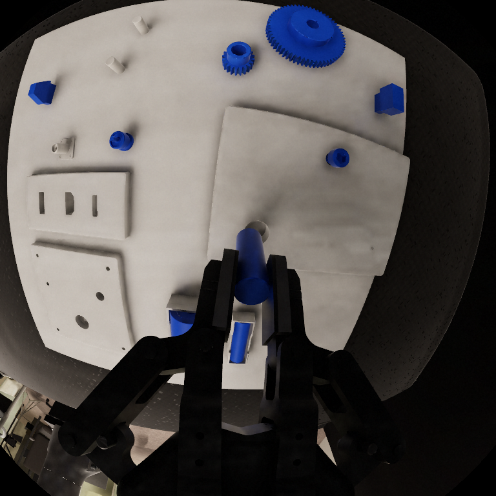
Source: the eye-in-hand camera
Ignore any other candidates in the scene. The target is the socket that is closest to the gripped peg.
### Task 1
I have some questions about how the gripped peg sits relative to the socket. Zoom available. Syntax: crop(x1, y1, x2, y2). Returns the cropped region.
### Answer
crop(190, 190, 300, 300)
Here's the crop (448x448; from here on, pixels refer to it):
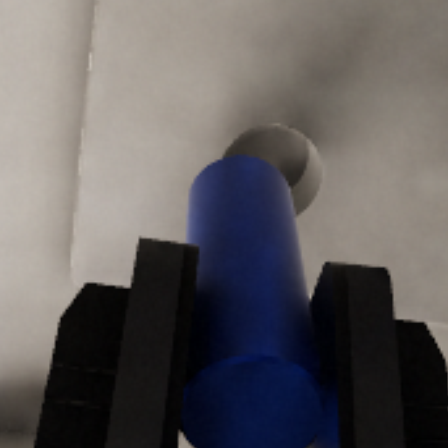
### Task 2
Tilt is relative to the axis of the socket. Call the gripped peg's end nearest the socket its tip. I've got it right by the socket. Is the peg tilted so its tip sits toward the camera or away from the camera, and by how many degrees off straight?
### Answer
Tip toward the camera, 9°
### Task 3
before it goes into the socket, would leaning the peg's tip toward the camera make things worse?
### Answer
yes
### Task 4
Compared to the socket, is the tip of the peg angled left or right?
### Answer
Right.
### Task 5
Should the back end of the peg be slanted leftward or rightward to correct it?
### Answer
It should be slanted rightward.
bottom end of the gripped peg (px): (239, 201)
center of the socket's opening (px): (271, 174)
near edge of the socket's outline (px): (254, 127)
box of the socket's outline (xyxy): [220, 124, 321, 222]
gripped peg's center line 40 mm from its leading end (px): (249, 364)
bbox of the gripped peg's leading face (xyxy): [188, 154, 291, 246]
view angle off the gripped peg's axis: 27 degrees
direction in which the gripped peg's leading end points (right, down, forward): [-0.02, -0.49, 0.87]
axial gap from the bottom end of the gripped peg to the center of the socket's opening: 11.9 mm
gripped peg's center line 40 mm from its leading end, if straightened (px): (270, 307)
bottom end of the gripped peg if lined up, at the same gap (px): (280, 195)
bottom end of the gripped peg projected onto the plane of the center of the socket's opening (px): (233, 180)
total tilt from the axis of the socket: 11 degrees
